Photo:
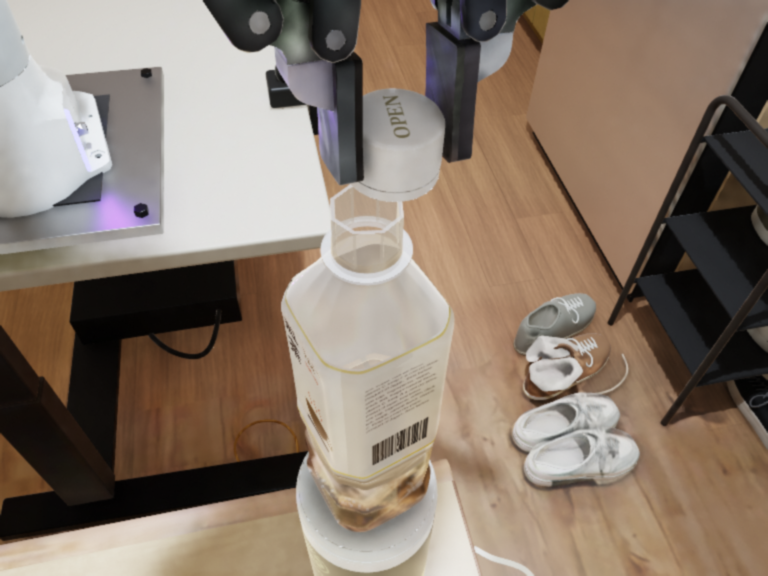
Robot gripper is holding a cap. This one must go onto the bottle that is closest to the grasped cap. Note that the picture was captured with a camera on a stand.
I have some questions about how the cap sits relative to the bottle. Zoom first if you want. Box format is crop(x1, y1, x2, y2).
crop(280, 90, 500, 310)
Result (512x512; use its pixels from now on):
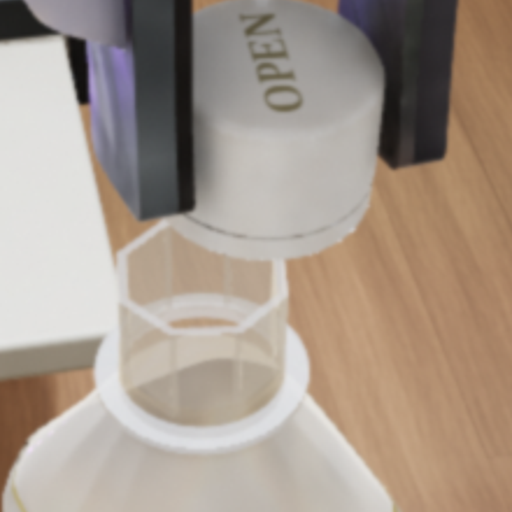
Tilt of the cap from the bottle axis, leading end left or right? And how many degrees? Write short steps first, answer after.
Leading end at (259, 182)
20 mm back along its center line: (271, 66)
If it were straight, that would be at (263, 62)
The difference has a component of 7.3 px right
At about 7.74 px/mm, that's 7.3 / 7.74 = 0.9 mm
Its back end leans asin(0.9 / 20) = 3° that way, so its leading end points left
Final answer: 3 degrees left
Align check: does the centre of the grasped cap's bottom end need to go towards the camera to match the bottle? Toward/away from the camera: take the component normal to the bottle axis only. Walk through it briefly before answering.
Leading end at (259, 182), bottle at (202, 273)
Gap along the axis ≈ 11.5 mm
Pushed straight on, it lands at (257, 244)
Its miss has a component of 30.2 px away from the camera
Scale that way ≈ 4.76 px/mm
Offset = 30.2 / 4.76 = 6.3 mm
Final answer: yes
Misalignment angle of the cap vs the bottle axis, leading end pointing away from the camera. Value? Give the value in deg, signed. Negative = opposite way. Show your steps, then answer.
If it were straight, the cap would be seen about 50° from end-on
It's seen about 48° from end-on
Its back end leans 50 - 48 = 2° towards the camera, so its leading end points away from the camera
Final answer: 2
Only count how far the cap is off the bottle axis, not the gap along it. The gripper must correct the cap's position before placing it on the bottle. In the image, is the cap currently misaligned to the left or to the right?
To the right
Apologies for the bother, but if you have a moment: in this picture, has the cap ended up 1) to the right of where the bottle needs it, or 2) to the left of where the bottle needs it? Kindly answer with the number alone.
1
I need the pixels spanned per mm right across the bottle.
7.0
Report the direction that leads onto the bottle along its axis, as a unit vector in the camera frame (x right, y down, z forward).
[-0.02, 0.64, 0.77]
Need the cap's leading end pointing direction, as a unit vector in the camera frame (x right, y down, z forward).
[-0.06, 0.60, 0.79]
